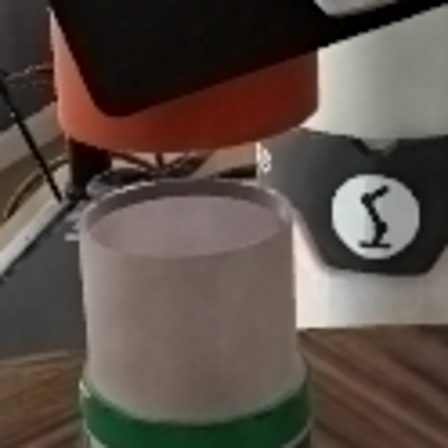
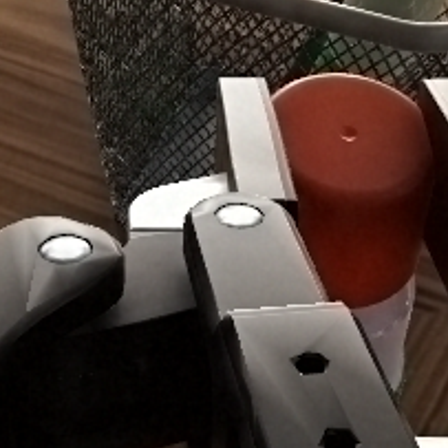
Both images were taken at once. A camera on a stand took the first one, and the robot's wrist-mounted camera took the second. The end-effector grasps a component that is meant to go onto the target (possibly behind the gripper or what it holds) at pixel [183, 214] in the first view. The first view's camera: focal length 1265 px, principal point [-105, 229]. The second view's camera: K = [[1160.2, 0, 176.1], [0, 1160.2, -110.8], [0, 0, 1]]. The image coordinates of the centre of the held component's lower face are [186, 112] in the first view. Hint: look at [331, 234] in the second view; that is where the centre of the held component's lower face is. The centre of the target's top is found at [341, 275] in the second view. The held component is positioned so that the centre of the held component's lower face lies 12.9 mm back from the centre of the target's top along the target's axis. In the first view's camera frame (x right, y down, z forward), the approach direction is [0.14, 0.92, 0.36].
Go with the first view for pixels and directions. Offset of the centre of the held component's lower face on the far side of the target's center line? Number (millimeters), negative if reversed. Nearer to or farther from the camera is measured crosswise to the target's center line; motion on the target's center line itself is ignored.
-4.1

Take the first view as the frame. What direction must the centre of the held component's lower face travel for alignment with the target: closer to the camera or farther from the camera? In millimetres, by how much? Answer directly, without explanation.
4.1 mm farther

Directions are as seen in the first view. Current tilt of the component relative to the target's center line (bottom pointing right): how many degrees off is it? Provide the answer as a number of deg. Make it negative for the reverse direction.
0
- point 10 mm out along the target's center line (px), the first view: [177, 127]
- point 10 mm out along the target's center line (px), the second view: [348, 234]
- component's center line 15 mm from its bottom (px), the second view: [343, 165]
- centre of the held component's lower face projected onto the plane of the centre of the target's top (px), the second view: [321, 289]
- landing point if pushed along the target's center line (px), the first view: [193, 228]

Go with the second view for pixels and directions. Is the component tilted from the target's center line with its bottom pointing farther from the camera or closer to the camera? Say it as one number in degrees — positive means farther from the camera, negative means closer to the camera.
0
